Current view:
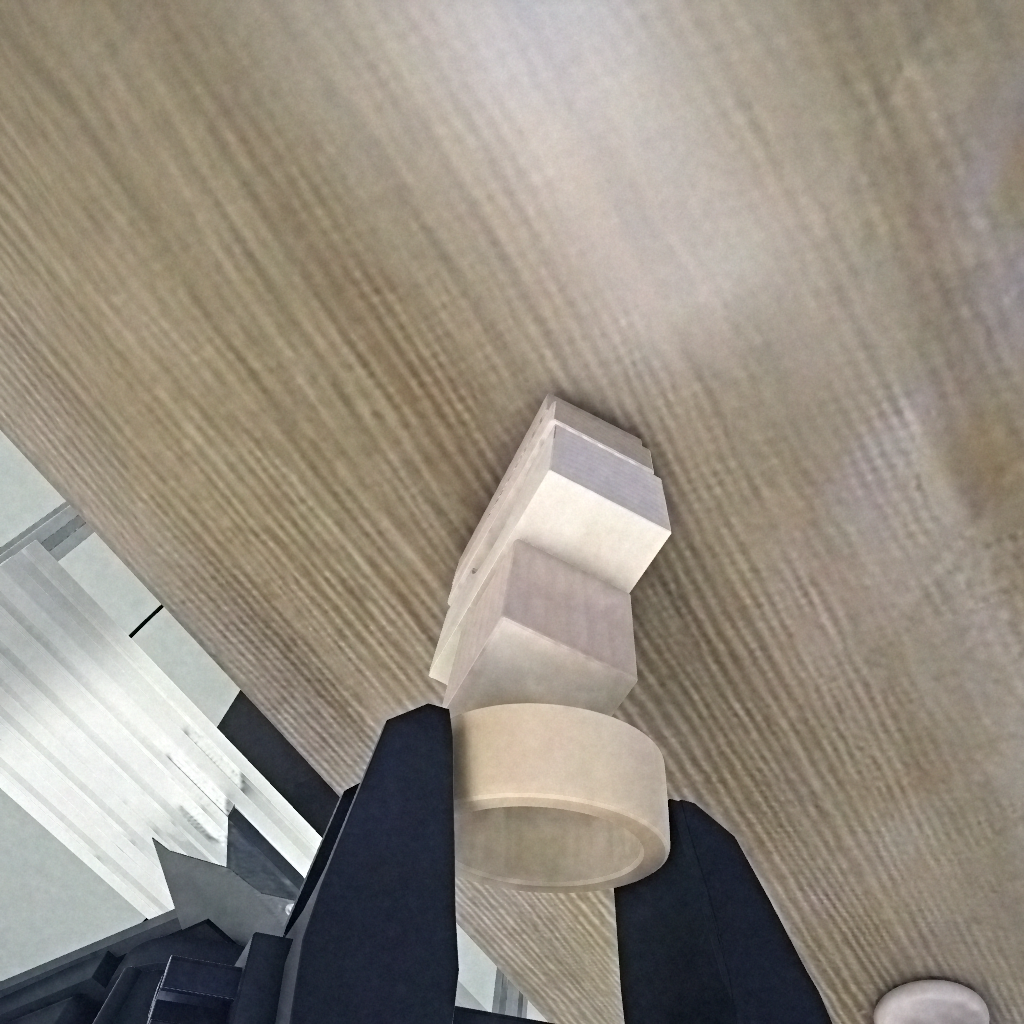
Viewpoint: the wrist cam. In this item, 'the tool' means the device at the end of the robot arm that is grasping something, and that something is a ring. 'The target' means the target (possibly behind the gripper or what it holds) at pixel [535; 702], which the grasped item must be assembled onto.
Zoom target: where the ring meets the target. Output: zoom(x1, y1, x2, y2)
zoom(270, 500, 710, 940)
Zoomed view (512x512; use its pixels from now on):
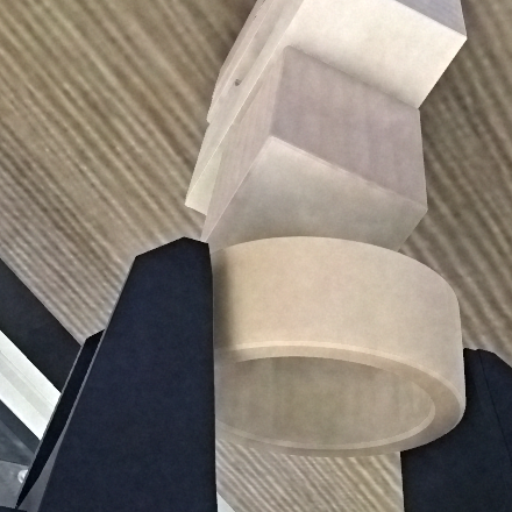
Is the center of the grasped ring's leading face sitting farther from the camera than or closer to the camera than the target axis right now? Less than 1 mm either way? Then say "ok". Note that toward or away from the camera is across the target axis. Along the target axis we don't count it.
ok
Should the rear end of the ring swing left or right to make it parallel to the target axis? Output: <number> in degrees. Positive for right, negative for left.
-2
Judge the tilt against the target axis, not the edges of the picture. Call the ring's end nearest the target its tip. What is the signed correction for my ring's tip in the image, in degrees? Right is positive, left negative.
2°
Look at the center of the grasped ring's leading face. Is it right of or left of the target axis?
right
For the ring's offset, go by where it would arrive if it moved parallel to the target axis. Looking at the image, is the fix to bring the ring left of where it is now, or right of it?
The fix is to bring it left.
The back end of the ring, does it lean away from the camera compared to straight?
Yes
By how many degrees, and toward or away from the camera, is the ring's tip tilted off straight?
20 degrees, toward the camera.
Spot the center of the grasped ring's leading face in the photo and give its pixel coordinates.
(316, 307)
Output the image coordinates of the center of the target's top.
(309, 235)
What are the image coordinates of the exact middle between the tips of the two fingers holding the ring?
(313, 326)
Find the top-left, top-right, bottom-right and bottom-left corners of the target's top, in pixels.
(269, 133), (432, 211), (344, 327), (192, 258)
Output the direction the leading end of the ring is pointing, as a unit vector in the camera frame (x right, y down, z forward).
[0.07, -0.72, 0.69]
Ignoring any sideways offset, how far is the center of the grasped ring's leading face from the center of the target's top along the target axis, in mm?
16 mm
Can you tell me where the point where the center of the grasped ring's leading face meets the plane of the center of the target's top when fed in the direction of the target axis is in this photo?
(321, 237)
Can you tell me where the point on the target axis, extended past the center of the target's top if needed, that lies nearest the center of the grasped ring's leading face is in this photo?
(302, 305)
